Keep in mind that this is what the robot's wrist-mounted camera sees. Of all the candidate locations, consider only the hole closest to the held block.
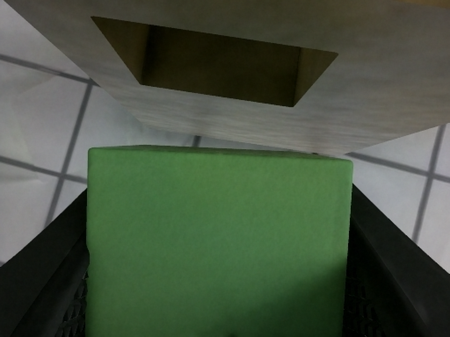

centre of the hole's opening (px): [216, 73]
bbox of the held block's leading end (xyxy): [86, 144, 355, 159]
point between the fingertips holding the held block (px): [217, 213]
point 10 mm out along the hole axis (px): [208, 127]
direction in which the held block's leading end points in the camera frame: [0.05, -1.00, -0.07]
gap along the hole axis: 14 mm
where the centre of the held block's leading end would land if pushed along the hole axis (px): [232, 68]
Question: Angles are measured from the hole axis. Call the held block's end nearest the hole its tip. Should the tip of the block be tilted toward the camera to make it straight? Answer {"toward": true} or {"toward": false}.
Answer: {"toward": false}
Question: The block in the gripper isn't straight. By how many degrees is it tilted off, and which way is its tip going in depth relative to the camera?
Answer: 7°, tip toward the camera
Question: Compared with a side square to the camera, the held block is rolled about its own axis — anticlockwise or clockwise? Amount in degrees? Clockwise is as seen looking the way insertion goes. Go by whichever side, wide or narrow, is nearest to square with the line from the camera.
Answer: 0 deg
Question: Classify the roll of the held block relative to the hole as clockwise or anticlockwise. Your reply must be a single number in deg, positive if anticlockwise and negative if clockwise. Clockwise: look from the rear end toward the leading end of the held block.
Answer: -1
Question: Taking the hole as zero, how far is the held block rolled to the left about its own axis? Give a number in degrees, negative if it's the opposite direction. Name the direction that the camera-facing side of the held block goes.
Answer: -1
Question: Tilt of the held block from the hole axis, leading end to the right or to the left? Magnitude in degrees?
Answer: left, 6 deg
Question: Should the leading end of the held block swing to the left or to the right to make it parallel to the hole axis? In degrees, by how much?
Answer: right, 6 deg
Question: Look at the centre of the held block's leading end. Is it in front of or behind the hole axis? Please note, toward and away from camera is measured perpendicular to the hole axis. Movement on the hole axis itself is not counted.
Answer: in front
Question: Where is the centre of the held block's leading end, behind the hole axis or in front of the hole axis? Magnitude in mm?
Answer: in front, 4 mm
